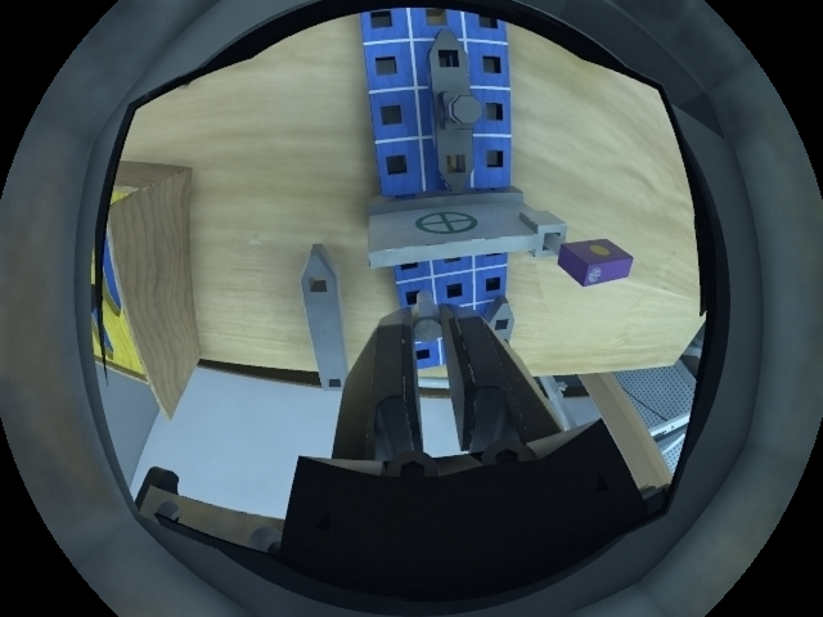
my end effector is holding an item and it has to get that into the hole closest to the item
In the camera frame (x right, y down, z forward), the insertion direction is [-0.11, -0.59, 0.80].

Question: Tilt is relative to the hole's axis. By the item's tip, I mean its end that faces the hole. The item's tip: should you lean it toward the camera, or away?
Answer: toward
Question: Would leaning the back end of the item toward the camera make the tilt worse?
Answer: Yes
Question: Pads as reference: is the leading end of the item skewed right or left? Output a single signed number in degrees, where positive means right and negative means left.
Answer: 2
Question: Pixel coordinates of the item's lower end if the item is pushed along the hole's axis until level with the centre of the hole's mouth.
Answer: (416, 263)
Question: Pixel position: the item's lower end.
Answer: (424, 293)
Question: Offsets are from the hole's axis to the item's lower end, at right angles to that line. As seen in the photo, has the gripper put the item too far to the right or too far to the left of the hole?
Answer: It has put it too far to the right.
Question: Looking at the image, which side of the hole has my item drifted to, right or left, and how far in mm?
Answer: Right, 3.4 mm
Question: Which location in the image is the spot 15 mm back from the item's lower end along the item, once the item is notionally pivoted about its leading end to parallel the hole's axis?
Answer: (429, 315)
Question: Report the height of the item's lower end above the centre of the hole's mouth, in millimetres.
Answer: 27.1
